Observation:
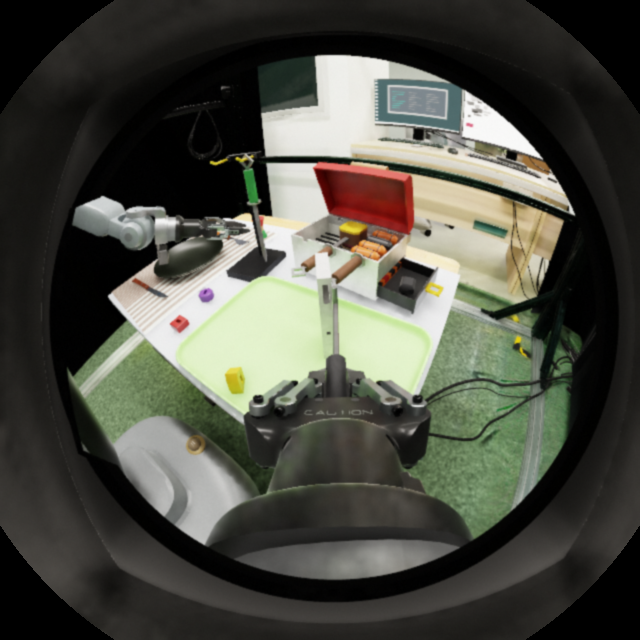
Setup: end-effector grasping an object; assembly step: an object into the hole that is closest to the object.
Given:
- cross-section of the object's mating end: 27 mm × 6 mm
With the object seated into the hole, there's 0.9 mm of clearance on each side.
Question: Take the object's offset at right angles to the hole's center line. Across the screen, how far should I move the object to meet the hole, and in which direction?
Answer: 10 mm to the left

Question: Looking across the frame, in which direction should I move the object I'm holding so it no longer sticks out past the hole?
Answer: To the left.

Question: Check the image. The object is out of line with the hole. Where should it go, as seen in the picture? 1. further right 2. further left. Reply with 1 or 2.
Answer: 2

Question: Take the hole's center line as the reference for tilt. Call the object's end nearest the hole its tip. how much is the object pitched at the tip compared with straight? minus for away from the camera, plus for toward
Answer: -5°

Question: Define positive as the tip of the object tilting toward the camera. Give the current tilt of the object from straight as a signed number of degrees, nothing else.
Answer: -5

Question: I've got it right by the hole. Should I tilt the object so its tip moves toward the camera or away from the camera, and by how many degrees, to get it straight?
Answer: Tip toward the camera, 5°

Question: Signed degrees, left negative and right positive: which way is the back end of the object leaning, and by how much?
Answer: -5°

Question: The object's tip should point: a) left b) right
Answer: a
